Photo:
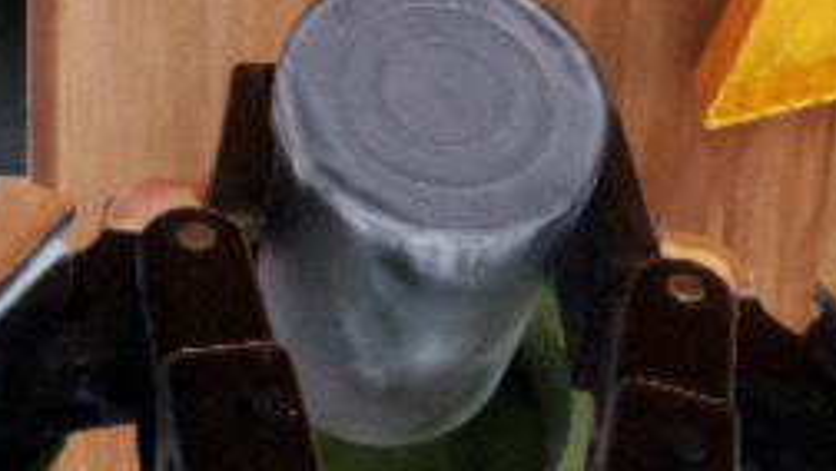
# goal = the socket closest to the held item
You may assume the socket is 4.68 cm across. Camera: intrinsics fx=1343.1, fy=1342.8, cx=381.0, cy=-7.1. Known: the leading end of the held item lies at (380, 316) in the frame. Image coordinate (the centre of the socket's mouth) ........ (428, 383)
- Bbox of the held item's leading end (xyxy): [248, 202, 511, 446]
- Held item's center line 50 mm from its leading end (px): (430, 141)
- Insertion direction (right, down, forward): [-0.13, 0.62, 0.77]
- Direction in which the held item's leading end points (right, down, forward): [-0.13, 0.64, 0.75]
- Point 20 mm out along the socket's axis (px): (450, 330)
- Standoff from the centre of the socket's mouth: 4 mm
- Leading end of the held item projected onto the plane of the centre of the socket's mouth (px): (377, 328)
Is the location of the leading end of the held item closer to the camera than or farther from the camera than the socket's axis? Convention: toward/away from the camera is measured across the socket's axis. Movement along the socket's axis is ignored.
Farther
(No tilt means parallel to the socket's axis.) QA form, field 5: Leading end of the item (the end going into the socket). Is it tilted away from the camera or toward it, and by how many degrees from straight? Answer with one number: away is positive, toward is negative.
-2°
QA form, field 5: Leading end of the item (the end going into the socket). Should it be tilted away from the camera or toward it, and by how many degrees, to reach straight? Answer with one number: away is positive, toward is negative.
2°
